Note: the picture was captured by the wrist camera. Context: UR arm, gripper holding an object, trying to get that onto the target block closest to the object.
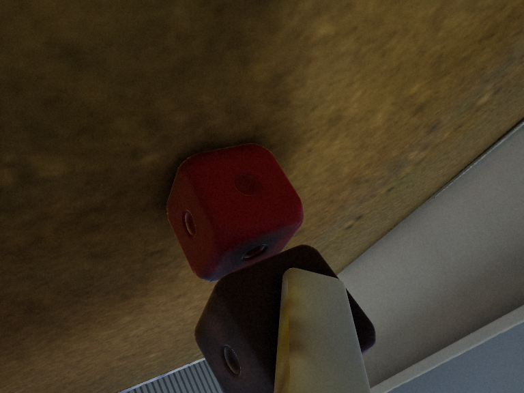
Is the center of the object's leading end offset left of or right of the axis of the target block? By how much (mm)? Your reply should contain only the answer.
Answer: Left, 6.6 mm
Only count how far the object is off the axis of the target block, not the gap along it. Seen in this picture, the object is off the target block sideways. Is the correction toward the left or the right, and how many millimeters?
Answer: Toward the right, 6.6 mm
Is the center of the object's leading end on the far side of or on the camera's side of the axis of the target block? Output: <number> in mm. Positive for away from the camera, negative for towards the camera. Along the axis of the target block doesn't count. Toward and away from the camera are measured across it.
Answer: -2.9
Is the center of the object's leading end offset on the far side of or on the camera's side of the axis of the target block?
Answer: Camera's side
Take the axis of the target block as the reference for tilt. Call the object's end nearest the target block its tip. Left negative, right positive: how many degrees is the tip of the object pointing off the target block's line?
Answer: -5°
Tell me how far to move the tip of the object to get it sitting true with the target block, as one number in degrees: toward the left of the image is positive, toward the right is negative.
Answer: -5°
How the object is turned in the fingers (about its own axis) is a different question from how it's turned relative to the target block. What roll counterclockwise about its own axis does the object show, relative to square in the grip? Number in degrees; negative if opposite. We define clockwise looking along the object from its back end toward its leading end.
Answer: 1
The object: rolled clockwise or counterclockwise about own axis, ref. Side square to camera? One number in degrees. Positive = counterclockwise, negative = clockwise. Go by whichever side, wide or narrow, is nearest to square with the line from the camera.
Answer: -31
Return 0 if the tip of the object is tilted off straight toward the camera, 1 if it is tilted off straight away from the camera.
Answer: 1
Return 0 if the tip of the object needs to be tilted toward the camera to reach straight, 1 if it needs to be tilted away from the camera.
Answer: 0
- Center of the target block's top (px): (254, 252)
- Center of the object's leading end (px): (248, 285)
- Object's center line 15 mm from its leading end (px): (275, 326)
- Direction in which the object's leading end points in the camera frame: [-0.53, -0.73, 0.43]
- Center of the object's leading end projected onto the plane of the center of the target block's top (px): (235, 260)
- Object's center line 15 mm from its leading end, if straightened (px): (271, 329)
